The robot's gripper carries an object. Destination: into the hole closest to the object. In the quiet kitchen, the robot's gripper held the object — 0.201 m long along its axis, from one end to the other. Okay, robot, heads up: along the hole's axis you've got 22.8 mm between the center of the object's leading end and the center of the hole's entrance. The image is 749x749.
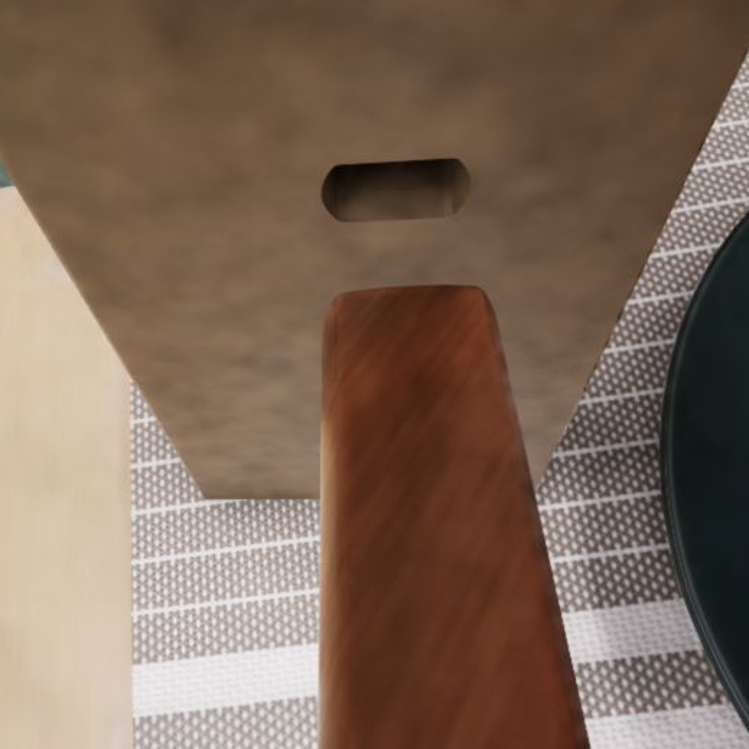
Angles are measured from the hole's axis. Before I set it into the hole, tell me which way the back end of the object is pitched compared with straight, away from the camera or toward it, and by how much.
Toward the camera by 27°
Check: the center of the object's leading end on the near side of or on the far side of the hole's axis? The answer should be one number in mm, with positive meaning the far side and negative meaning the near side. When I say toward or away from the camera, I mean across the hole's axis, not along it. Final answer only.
-8.6
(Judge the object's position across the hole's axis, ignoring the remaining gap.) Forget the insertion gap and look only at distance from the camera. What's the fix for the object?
Move it away from the camera.
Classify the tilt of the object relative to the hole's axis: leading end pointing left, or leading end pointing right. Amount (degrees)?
left, 2°
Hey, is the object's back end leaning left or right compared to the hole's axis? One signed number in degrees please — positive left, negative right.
-2
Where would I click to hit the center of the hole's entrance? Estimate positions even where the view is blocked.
(395, 192)
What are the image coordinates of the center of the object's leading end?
(406, 318)
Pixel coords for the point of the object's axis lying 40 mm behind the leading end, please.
(442, 659)
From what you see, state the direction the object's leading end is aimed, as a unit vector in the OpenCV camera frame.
[0.07, -0.63, 0.77]
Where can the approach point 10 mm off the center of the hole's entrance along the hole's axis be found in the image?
(397, 262)
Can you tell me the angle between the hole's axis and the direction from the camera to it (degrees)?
50°
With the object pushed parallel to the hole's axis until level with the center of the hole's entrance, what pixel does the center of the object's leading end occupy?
(400, 139)
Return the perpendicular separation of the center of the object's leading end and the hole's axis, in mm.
8.7 mm
